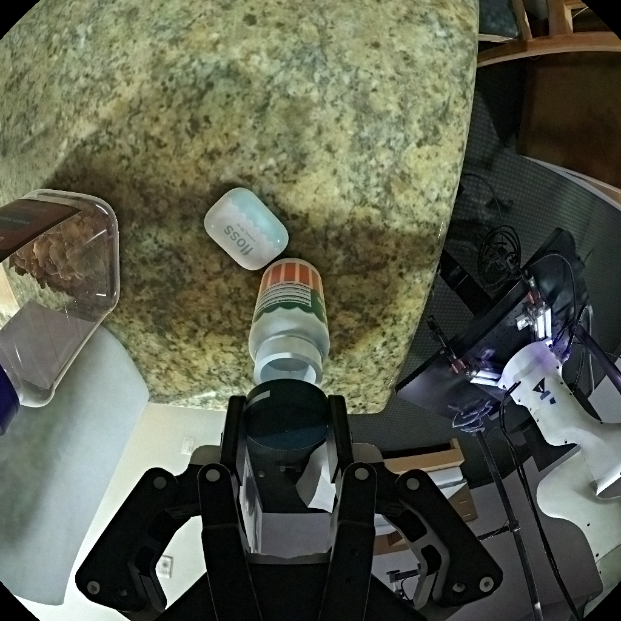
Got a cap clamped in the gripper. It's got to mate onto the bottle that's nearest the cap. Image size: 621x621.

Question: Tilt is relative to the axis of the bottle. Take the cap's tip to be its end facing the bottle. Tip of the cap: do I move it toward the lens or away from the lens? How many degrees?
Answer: Toward the lens, 2°

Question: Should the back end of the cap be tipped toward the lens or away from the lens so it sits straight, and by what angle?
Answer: Away from the lens, 2°

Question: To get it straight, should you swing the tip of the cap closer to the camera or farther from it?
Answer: closer

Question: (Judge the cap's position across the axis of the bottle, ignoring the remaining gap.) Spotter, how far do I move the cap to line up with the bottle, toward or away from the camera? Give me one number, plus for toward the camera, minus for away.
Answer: -4.6 mm

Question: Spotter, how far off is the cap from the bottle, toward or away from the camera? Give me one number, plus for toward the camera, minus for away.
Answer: +4.6 mm

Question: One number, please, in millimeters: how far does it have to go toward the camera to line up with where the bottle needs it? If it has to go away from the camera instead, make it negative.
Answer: -4.6 mm
